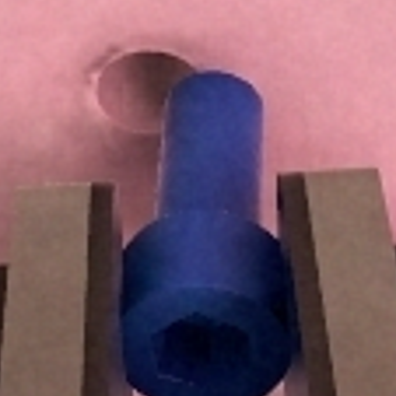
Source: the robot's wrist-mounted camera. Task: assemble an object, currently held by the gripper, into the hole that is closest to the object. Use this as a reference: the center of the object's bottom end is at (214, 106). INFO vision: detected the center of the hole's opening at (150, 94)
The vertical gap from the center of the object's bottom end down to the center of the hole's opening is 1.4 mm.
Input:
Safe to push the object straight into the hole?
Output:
Not yet. Tilt the object's rear end 3° farther from the camera, pivoting on its leading end. Move the object 0.0050 m left. Then slide it straight in.
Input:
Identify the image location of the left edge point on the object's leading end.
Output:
(164, 103)
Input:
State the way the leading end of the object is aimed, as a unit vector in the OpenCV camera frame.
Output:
[0.07, -0.60, 0.80]
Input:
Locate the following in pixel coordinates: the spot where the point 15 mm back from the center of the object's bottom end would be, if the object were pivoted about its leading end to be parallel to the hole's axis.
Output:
(208, 244)
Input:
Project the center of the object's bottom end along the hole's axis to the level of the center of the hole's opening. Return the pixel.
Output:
(214, 95)
